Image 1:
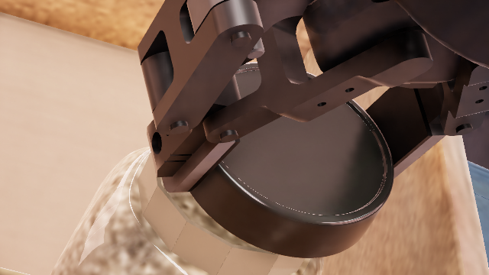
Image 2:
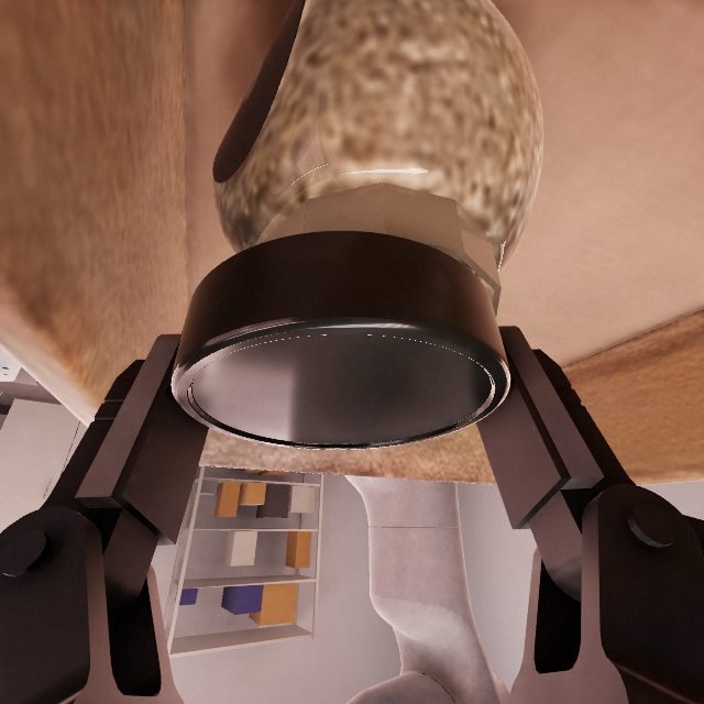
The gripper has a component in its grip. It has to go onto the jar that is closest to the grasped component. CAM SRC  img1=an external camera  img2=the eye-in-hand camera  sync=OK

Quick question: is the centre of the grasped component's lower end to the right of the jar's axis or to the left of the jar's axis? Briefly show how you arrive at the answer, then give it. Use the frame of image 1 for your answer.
Leading end at (275, 174), jar at (241, 182)
Gap along the axis ≈ 7.0 mm
Pushed straight on, it lands at (266, 190)
Its miss has a component of 26.1 px right
Scale that way ≈ 3.23 px/mm
Offset = 26.1 / 3.23 = 8.1 mm
Final answer: Right

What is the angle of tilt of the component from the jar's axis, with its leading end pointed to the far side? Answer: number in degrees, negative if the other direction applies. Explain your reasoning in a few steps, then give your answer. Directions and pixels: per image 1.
If it were straight, the component would be seen about 52° from end-on
It's seen about 49° from end-on
Its back end leans 52 - 49 = 3° to the near side, so its leading end points to the far side
Final answer: +3

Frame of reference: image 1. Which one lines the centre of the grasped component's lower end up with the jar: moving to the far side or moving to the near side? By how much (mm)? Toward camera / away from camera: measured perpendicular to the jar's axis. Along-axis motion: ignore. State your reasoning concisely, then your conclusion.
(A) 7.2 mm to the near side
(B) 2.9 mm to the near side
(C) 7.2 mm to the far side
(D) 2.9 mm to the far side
Image 1: leading end at (275, 174), jar at (241, 182)
Image 2: leading end at (342, 342), jar at (375, 323)
Let g be the gap along the axis, d the offset away from image 1's camera, and s the offset to the right in image 1
s ≈ 8.1 mm
In image 1 it looks 7.2 mm out along the axis: 0.78 g + 0.62 d - 0.01 s = 7.2
In image 2 it looks -7.6 mm across the axis (right is positive): -0.73 d - 0.68 s = -7.6
Solving: g = 7.1 mm, d = 2.9 mm
Final answer: B
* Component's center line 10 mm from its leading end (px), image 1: (288, 153)
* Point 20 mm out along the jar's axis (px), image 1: (265, 137)
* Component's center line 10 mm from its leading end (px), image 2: (343, 381)
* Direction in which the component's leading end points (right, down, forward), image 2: [-0.02, -0.87, 0.49]
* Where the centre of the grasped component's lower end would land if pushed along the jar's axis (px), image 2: (343, 316)
